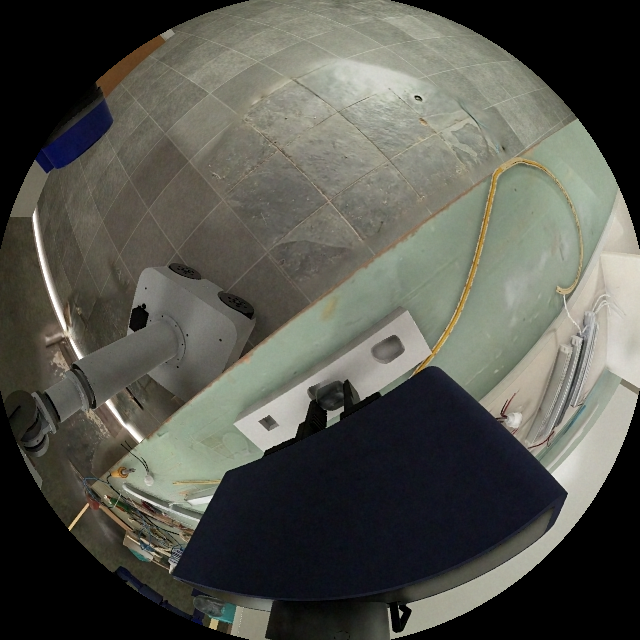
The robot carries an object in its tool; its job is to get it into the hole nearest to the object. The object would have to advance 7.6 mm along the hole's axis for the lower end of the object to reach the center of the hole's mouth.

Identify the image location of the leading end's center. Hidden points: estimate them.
(331, 391)
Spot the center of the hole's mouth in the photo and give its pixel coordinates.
(323, 392)
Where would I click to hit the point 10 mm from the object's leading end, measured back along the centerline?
(332, 398)
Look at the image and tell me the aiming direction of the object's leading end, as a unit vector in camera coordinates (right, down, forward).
[-0.07, -0.34, 0.94]
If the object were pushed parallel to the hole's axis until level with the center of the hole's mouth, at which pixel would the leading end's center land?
(331, 387)
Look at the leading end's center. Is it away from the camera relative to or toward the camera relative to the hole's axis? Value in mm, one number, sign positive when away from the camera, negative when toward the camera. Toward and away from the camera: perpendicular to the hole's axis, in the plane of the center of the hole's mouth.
-5
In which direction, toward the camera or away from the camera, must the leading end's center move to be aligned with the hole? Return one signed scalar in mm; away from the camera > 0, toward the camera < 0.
5
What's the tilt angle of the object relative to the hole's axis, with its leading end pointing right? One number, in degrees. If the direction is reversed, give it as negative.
-5
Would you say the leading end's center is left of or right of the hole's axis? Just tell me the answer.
Right
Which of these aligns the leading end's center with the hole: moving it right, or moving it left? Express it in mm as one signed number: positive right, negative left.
-7
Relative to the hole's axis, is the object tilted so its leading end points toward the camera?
Yes
